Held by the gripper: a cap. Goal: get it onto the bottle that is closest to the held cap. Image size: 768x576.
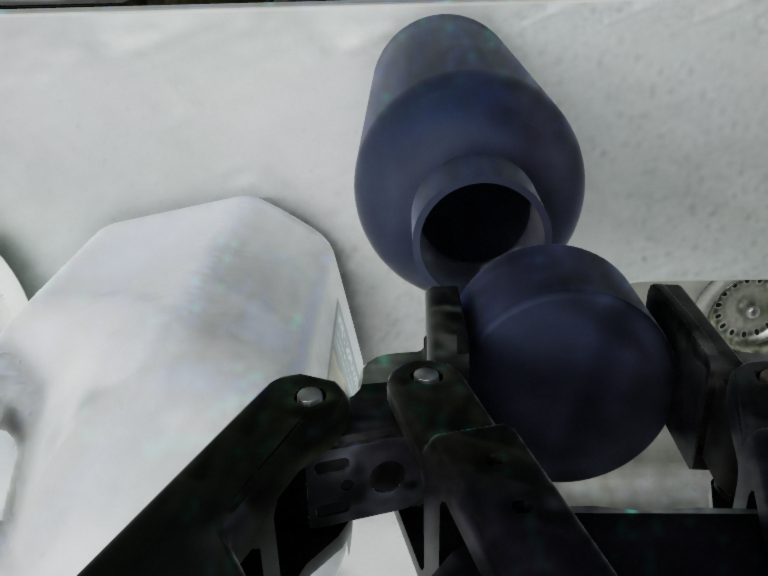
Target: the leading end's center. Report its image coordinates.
(544, 331)
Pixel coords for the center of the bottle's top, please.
(482, 242)
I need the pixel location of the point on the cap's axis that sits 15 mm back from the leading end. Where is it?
(555, 363)
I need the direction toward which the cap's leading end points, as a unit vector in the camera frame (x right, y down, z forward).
[0.03, -0.38, 0.92]
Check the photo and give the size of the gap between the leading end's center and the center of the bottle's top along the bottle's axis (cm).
3.5
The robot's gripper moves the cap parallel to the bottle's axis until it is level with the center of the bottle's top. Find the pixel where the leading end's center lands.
(522, 269)
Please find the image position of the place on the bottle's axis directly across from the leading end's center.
(496, 301)
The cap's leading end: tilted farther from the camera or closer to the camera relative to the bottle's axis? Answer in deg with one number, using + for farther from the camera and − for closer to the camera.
2
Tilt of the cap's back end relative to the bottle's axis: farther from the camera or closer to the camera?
closer
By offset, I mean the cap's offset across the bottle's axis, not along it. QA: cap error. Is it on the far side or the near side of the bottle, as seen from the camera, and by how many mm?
Far side, 11 mm
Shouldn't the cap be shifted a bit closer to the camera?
Yes
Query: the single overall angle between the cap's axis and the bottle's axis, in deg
2
